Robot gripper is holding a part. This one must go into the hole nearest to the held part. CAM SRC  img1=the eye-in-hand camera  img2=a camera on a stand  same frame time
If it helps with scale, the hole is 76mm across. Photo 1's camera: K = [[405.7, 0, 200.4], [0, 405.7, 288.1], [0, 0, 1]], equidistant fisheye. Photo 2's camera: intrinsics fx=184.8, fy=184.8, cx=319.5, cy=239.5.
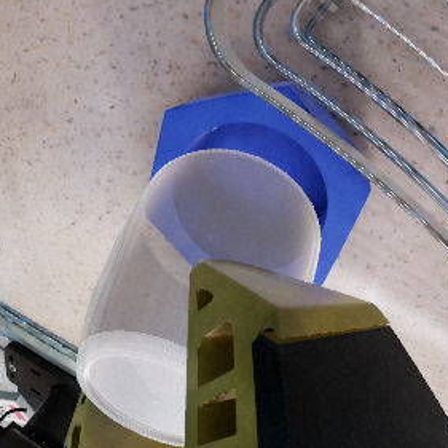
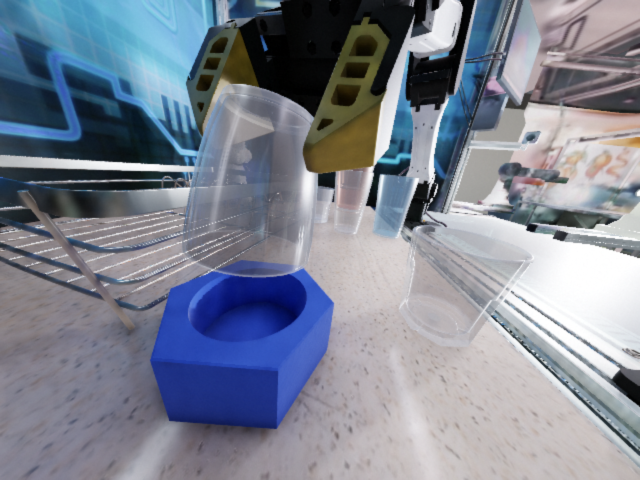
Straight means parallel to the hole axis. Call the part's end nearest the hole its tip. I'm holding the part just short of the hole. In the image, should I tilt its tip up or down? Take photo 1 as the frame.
Down
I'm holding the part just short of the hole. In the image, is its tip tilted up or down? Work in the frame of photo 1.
Up
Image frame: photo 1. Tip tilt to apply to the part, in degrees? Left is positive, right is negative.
-2.9°
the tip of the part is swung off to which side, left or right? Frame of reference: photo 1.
left
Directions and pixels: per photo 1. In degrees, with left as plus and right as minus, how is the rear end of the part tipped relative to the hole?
-2.9°
